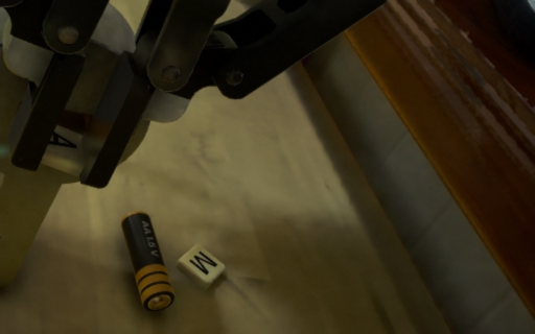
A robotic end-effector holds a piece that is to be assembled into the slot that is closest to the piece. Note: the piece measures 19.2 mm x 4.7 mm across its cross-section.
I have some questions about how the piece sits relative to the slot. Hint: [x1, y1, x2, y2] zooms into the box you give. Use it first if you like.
[0, 80, 130, 210]
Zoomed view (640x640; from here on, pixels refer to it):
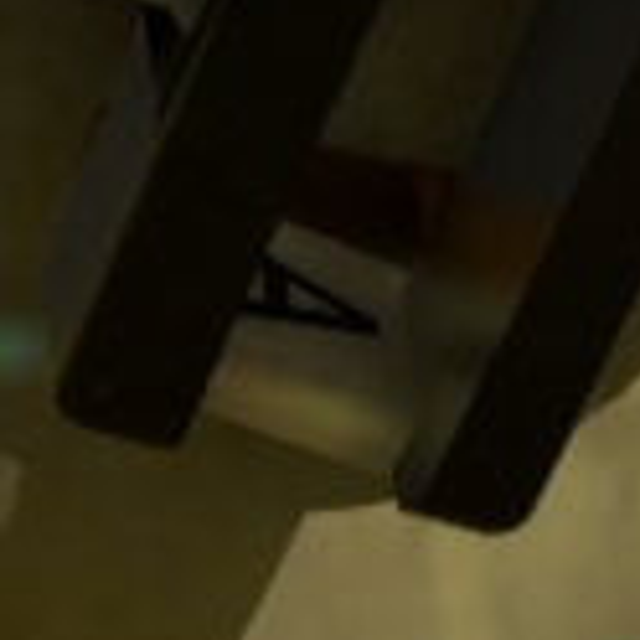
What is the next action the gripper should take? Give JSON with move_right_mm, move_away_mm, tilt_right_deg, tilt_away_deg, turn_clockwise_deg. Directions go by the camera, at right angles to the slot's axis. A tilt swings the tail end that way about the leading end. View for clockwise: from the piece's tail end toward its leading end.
{"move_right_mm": 0.7, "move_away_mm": -3.0, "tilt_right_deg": 0, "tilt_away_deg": 6, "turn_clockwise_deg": -11}
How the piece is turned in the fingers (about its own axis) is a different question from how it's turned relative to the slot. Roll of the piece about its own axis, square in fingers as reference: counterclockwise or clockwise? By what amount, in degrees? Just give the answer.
clockwise, 6.0 degrees
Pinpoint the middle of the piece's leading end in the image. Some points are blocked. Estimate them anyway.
(279, 244)
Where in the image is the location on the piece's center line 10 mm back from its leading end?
(285, 328)
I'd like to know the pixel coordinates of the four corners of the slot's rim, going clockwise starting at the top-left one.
(139, 109), (449, 179), (422, 244), (115, 178)
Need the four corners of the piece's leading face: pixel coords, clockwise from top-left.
(156, 159), (428, 272), (394, 325), (123, 216)
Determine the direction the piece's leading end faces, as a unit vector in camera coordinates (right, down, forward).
[-0.29, -0.57, 0.77]
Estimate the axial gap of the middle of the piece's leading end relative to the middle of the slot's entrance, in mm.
3.1 mm
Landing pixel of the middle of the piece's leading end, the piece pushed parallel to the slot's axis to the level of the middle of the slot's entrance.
(277, 216)
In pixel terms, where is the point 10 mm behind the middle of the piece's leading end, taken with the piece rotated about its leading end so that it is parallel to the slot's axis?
(285, 341)
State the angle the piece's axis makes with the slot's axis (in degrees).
6.2 degrees
